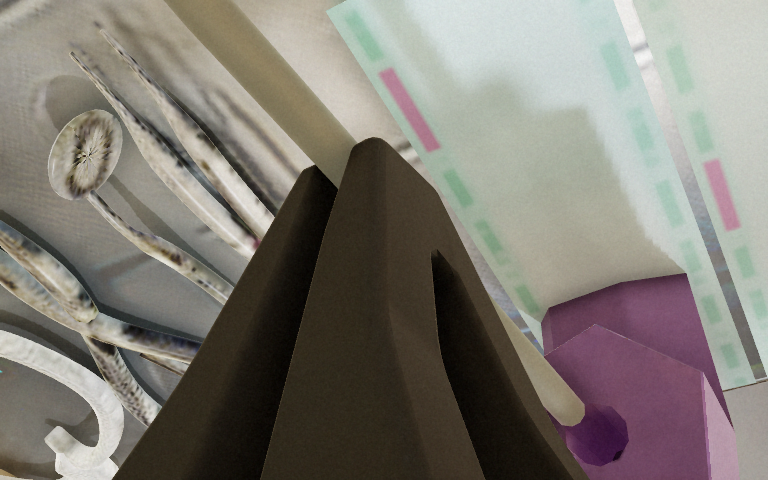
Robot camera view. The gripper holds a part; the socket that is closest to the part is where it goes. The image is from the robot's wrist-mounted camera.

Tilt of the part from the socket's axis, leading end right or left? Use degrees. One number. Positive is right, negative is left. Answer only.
5
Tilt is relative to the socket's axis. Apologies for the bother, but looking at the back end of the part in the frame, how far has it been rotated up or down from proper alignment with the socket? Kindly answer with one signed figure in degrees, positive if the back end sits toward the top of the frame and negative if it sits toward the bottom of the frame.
+11°
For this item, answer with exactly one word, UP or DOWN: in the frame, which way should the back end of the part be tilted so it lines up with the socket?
DOWN
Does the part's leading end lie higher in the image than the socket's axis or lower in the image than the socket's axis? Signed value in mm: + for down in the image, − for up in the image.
-1.8
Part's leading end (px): (572, 413)
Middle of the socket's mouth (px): (596, 434)
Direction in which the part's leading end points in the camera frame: [0.55, 0.58, 0.60]
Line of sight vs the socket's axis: 21°
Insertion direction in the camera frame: [0.48, 0.46, 0.75]
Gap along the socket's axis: 7.2 mm
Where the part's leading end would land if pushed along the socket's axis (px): (584, 425)
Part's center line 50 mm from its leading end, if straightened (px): (447, 293)
